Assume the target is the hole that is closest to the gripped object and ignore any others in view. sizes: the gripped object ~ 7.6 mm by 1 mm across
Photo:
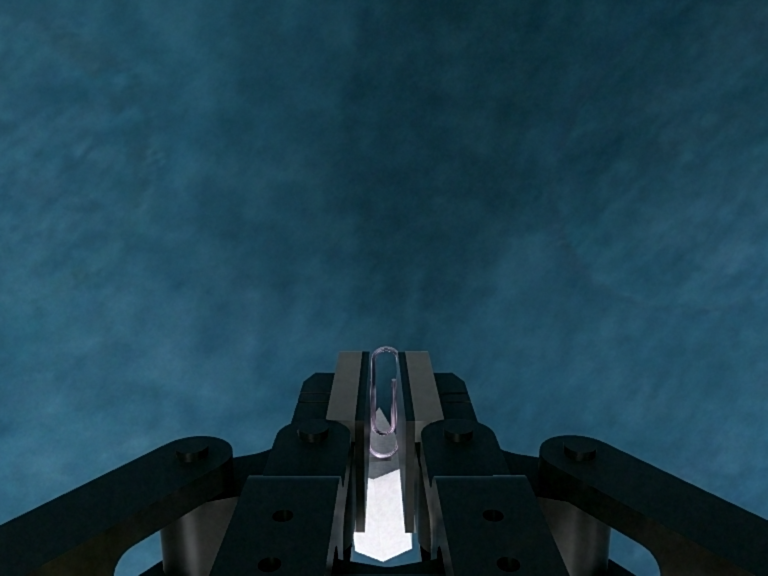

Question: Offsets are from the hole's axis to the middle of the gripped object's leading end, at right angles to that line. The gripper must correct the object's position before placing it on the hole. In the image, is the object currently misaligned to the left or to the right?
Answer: To the right
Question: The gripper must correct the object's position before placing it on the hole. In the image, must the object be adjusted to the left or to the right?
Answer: To the left
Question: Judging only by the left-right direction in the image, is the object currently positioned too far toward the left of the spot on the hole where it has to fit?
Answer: No
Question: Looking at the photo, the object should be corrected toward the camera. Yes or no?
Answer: No
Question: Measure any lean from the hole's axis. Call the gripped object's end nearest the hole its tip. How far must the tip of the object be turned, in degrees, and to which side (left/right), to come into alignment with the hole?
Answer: 5.4 degrees, right
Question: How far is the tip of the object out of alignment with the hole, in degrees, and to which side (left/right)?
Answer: 5.4 degrees, left
